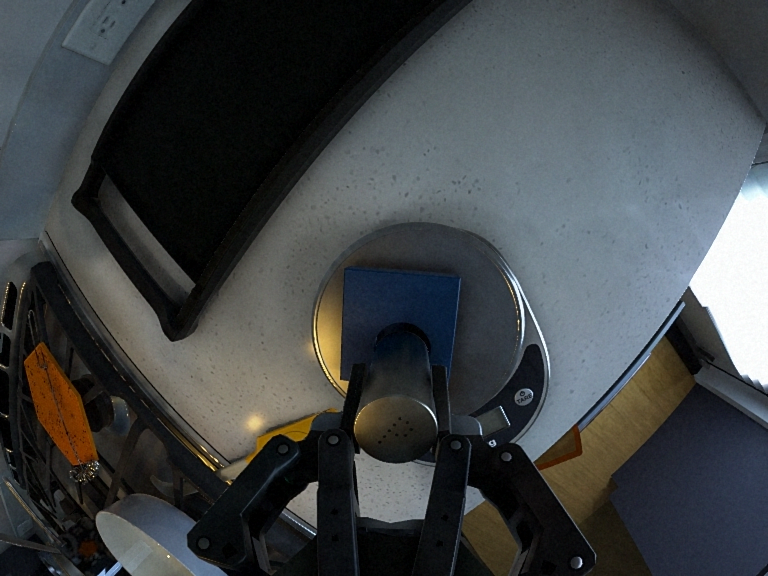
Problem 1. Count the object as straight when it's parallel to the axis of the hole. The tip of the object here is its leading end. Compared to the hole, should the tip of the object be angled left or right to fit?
Right.
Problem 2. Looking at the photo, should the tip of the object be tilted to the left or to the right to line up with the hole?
To the right.
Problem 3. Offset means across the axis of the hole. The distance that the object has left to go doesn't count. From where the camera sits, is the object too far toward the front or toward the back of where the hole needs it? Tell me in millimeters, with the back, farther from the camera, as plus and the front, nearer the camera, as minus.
+2.5 mm
